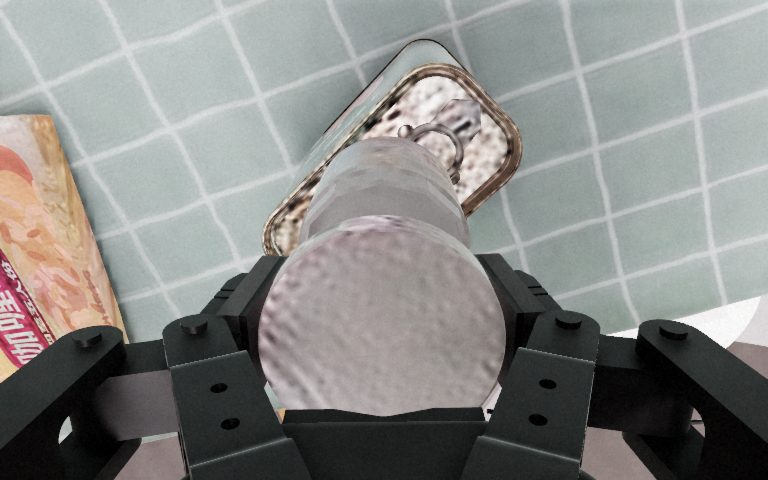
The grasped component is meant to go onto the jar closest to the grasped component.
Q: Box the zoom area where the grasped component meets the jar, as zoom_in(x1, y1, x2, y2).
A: zoom_in(140, 30, 590, 480)
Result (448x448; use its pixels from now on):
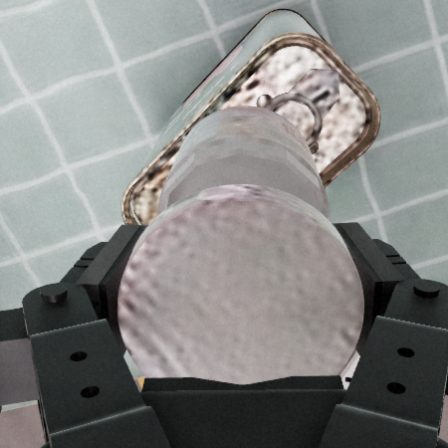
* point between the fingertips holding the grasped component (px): (240, 259)
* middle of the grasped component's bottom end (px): (240, 293)
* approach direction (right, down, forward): [0.02, -0.43, 0.90]
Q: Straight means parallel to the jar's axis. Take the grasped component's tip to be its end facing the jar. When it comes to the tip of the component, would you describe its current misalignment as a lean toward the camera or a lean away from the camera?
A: Away
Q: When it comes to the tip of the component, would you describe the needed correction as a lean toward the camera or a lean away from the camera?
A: Toward
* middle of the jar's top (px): (242, 231)
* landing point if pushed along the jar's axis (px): (242, 238)
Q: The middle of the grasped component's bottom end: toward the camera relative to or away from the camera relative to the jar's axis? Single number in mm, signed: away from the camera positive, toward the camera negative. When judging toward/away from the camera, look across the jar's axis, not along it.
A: 2.1
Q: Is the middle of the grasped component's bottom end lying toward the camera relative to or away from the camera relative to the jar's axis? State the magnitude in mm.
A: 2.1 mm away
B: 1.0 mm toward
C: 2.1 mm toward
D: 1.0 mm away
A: A
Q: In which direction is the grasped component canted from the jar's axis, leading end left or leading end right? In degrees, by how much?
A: left, 1°
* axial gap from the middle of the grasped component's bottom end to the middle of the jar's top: 27.5 mm
